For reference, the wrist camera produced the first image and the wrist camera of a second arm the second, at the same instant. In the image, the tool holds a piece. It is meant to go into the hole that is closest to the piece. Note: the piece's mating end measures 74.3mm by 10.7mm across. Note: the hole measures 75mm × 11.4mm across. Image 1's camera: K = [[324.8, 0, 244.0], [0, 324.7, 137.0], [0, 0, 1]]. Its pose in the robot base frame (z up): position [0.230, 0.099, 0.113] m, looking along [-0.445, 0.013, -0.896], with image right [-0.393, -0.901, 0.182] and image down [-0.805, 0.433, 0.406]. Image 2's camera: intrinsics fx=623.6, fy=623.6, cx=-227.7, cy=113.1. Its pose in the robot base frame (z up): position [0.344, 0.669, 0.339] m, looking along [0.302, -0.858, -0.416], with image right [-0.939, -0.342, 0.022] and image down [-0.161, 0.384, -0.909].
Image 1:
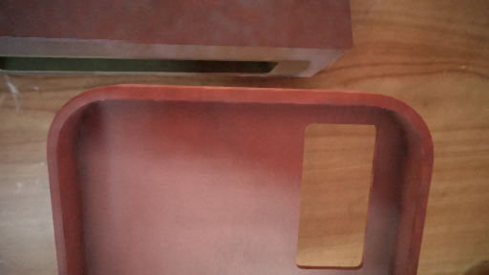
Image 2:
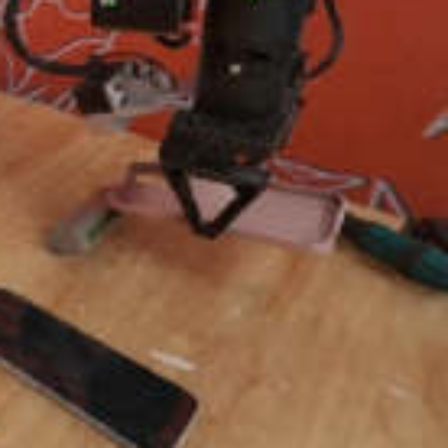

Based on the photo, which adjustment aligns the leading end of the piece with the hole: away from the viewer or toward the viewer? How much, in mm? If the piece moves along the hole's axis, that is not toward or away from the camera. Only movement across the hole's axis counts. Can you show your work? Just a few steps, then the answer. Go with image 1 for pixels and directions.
Image 1: leading end at (243, 88), hole at (143, 65)
Image 2: leading end at (118, 182), hole at (103, 222)
Let g be the gap along the axis, d the offset away from image 1's camera, and s the offset to the right in image 1
s ≈ 22.5 mm
In image 1 it looks 3.4 mm out along the axis: 0.95 g + 0.3 d - 0.04 s = 3.4
In image 2 it looks -34.9 mm across the axis (down is positive): 0.93 d - 0.37 s = -34.9
Solving: g = 13.6 mm, d = -28.6 mm
Final answer: 28.6 mm away

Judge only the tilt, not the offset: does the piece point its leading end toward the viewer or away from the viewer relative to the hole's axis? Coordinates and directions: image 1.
toward

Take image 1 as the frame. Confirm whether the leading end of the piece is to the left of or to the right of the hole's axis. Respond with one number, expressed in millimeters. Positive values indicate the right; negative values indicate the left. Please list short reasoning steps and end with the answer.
Leading end at (243, 88), hole at (143, 65)
Gap along the axis ≈ 13.4 mm
Pushed straight in, it lands at (240, 22)
Its miss has a component of 96.1 px to the right
Scale that way ≈ 4.27 px/mm
Offset = 96.1 / 4.27 = 22.5 mm
Final answer: 22.5

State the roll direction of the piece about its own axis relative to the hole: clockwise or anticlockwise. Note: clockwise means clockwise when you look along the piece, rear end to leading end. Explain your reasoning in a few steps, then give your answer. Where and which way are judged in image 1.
Across its leading end, its midline runs from (89, 83) to (395, 92)
Matched to the hole, that would run from (78, 85) to (380, 90)
So it's rolled about 11° anticlockwise
Final answer: anticlockwise
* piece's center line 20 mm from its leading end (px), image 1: (240, 184)
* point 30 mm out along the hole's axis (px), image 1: (145, 175)
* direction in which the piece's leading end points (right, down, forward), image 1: [0.03, -0.98, -0.21]
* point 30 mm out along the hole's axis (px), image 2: (138, 221)
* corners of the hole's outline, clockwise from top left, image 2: (85, 232), (117, 201), (121, 213), (88, 244)
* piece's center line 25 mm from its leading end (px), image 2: (149, 188)
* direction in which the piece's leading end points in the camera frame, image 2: [-0.67, -0.12, 0.74]
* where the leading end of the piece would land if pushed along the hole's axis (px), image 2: (103, 184)

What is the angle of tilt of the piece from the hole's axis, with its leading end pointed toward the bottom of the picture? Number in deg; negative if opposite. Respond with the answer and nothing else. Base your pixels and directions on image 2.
-17

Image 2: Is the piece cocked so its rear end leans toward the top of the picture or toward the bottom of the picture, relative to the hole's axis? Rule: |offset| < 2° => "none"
down
